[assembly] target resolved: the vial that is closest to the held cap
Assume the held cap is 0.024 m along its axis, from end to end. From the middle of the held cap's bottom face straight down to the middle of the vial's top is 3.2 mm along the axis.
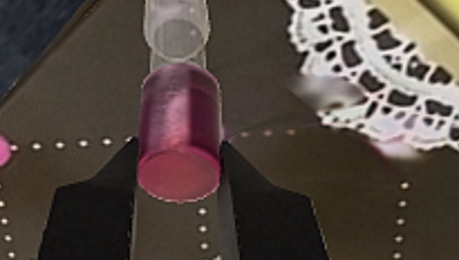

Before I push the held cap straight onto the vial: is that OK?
No. Tilt the held cap's rear end 2° right and 15° toward the camera, pivoting on its leading end. Then slide it straight on.
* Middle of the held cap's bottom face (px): x=180, y=91
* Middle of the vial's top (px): x=178, y=84
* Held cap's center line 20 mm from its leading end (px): x=178, y=163
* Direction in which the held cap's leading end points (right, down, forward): [0.04, -0.66, 0.75]
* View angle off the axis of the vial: 29°
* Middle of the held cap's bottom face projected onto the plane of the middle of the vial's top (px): x=180, y=84
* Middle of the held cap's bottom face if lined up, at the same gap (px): x=179, y=91
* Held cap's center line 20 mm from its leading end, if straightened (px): x=182, y=143
